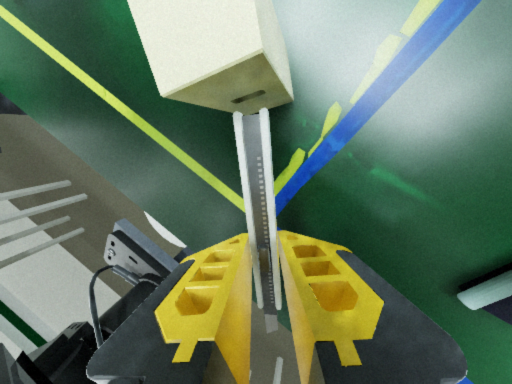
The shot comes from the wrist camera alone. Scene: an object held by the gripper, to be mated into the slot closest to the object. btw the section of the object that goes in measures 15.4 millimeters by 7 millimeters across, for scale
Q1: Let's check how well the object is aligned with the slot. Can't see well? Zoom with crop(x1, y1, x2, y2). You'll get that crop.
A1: crop(180, 50, 360, 230)
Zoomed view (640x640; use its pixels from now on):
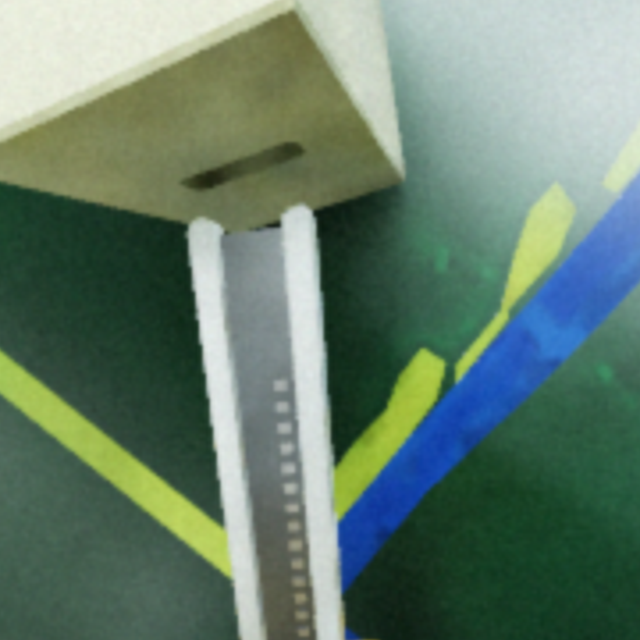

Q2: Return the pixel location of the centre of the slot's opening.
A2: (242, 168)

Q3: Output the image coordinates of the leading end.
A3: (250, 214)

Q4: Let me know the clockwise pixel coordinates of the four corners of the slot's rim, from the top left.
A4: (174, 183), (293, 139), (309, 153), (199, 192)

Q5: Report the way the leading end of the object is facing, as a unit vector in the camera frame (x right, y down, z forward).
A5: [-0.10, -0.95, -0.31]

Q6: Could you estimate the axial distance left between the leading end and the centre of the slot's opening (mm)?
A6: 6.4 mm

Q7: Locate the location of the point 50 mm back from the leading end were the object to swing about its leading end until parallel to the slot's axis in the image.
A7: (329, 580)

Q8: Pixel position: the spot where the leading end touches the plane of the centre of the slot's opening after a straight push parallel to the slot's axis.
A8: (238, 157)

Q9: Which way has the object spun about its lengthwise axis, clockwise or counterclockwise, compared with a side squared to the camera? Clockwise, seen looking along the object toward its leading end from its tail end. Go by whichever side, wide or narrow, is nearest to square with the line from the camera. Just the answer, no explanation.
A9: Counterclockwise

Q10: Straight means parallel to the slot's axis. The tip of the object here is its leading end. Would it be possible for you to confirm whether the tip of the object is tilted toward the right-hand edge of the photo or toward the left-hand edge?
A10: It is tilted toward the right-hand edge.

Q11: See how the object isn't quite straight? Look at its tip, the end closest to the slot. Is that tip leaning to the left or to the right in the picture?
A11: Right

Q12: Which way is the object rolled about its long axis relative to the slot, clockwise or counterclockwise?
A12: Clockwise

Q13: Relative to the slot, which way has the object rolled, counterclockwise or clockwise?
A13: Clockwise

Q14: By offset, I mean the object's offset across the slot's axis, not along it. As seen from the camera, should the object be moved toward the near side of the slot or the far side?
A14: far

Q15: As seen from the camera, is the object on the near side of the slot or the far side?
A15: near

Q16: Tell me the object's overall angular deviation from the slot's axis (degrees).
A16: 7 degrees
